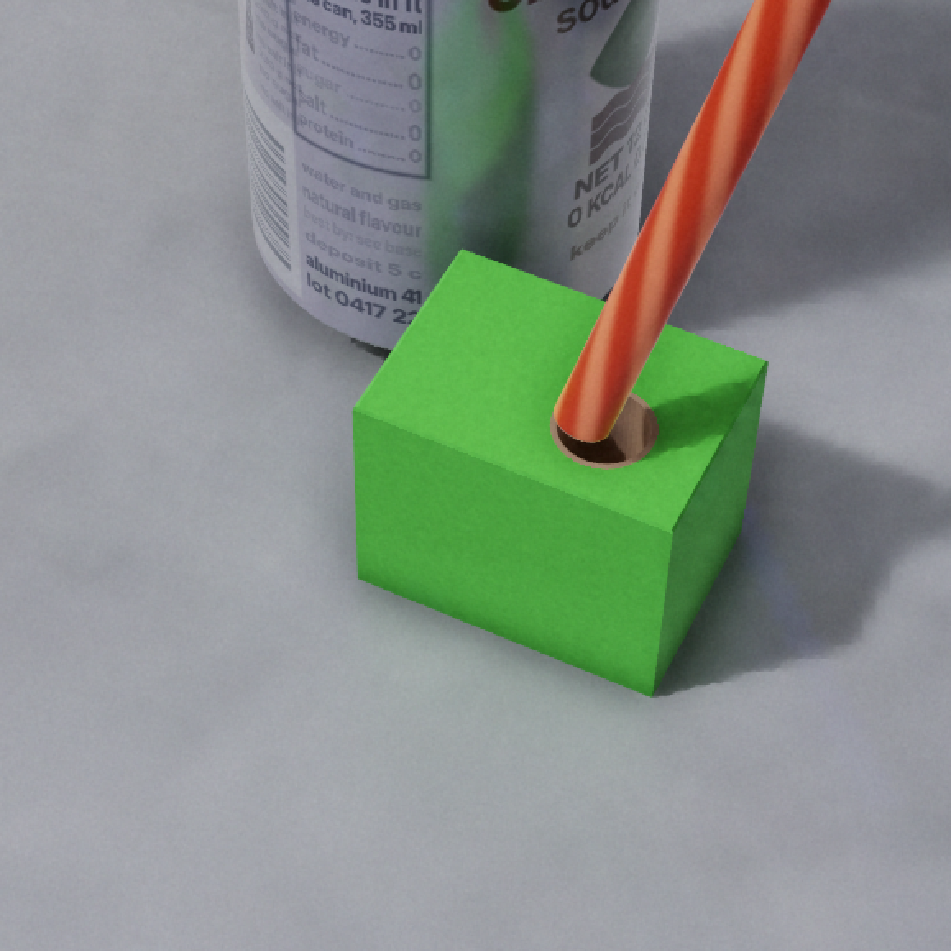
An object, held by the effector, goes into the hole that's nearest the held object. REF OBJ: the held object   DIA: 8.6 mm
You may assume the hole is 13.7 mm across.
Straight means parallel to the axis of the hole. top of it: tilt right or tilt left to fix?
left
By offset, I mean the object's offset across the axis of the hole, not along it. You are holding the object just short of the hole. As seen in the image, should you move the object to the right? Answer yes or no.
Yes
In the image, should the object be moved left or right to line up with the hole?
Right
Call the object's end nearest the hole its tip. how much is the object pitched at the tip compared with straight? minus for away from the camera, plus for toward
+12.9°
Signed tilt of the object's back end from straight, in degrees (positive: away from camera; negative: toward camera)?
+12.9°
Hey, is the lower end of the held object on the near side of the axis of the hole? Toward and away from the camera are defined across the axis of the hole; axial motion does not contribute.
Yes
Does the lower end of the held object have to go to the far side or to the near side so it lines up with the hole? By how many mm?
Far side, 4.9 mm
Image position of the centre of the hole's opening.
(604, 426)
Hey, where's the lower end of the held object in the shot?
(580, 423)
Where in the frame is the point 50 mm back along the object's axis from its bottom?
(722, 139)
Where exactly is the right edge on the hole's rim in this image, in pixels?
(651, 430)
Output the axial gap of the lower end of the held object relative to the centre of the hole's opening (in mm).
6.2 mm
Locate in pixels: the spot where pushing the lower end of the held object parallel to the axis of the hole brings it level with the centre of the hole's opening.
(578, 451)
